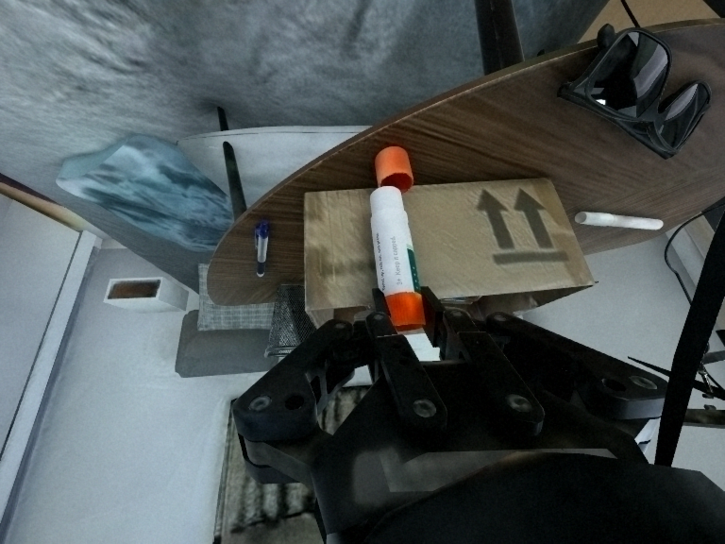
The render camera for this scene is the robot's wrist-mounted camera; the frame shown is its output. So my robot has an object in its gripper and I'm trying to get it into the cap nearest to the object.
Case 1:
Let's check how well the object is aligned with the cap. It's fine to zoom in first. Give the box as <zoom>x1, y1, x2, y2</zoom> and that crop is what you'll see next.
<zoom>300, 130, 460, 290</zoom>
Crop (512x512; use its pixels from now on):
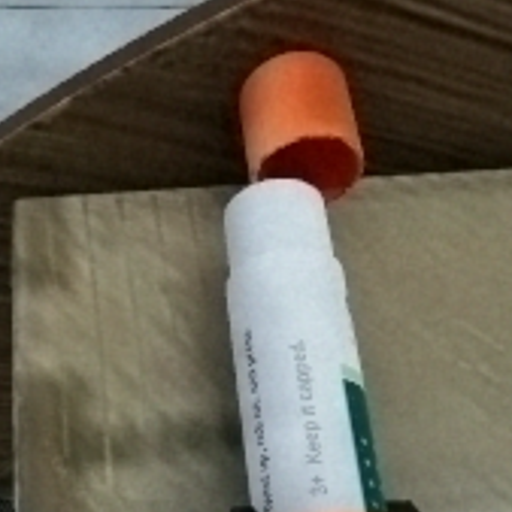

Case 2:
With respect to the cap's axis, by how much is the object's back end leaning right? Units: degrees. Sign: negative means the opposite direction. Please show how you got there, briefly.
Leading end at [273, 213]
50 mm back along its center line: [302, 404]
If it were straight, that would be at [306, 405]
The difference has a component of 3.7 px left
At about 4.76 px/mm, that's 3.7 / 4.76 = 0.8 mm
Its back end leans asin(0.8 / 50) = 1° that way, so its leading end points right
Answer: -1

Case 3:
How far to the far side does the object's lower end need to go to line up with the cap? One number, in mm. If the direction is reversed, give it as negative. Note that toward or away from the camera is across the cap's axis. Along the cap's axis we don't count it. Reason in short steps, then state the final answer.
Leading end at [273, 213], cap at [307, 174]
Gap along the axis ≈ 6.2 mm
Pushed straight in, it lands at [270, 191]
Its miss has a component of 8.3 px to the far side
Scale that way ≈ 2.77 px/mm
Offset = 8.3 / 2.77 = 3.0 mm
Answer: -3.0

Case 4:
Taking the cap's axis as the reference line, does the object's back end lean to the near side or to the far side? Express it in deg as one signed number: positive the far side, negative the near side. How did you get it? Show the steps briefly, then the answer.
Leading end at [273, 213]
50 mm back along its center line: [302, 404]
If it were straight, that would be at [306, 405]
The difference has a component of 1.3 px to the near side
At about 1.92 px/mm, that's 1.3 / 1.92 = 0.7 mm
Its back end leans asin(0.7 / 50) = 1° that way, so its leading end points to the far side
Answer: -1
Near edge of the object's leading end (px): [266, 180]
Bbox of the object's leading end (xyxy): [224, 178, 323, 243]
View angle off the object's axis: 52 degrees
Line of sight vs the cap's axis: 51 degrees
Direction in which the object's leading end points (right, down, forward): [-0.09, -0.92, 0.38]
